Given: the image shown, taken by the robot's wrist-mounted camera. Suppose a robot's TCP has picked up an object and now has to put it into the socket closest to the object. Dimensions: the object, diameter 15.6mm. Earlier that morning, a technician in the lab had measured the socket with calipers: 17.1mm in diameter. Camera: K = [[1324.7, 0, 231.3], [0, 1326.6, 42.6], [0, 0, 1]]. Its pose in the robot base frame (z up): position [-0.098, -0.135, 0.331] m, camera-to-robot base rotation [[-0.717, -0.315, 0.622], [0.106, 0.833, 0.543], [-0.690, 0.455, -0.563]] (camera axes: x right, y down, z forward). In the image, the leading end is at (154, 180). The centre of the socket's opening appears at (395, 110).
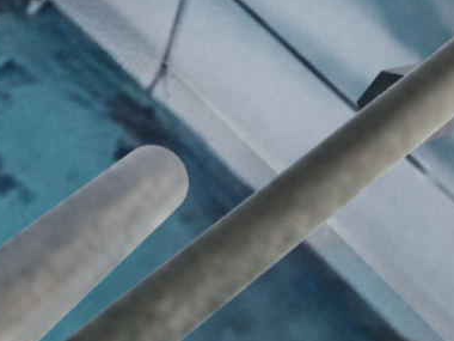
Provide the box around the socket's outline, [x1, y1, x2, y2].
[370, 84, 419, 135]
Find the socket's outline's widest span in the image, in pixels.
52
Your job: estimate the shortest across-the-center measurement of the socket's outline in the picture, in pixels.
49
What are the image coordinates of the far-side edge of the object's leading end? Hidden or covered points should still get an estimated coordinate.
(121, 190)
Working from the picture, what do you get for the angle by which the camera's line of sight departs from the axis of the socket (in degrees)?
18.6
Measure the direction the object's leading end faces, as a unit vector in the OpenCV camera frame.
[0.22, -0.13, 0.97]
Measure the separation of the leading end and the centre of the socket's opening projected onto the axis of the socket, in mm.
168
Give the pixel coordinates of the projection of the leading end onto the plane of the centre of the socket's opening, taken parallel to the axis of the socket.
(394, 109)
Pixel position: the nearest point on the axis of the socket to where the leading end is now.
(155, 180)
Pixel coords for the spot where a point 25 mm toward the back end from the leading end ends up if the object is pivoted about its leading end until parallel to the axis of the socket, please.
(94, 197)
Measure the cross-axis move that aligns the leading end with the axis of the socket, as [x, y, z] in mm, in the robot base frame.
[-0.3, 0.1, 0.0]
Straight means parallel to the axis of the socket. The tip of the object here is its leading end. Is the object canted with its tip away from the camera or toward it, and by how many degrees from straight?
Tip away from the camera, 9.9°
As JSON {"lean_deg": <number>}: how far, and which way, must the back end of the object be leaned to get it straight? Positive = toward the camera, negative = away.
{"lean_deg": -9.9}
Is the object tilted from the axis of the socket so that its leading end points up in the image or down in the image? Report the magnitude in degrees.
8.2 degrees up
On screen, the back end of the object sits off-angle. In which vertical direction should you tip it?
Up
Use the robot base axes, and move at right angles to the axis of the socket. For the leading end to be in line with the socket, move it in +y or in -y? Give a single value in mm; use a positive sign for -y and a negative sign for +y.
0
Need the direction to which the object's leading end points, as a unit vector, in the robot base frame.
[0.48, 0.44, -0.76]
